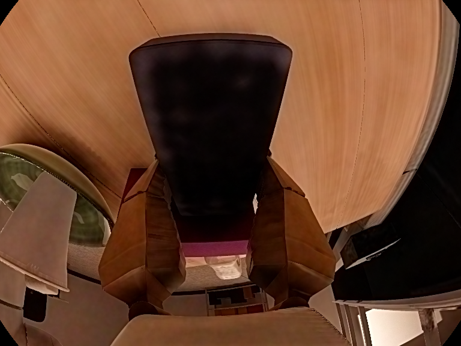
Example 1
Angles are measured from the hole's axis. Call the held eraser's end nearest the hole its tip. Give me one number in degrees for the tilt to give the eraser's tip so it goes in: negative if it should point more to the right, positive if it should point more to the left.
+3.5°

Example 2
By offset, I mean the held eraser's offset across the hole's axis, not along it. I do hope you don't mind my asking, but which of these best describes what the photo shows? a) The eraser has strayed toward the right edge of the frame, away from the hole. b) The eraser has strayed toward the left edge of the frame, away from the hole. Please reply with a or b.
a

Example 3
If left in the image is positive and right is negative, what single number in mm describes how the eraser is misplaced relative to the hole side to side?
-35 mm
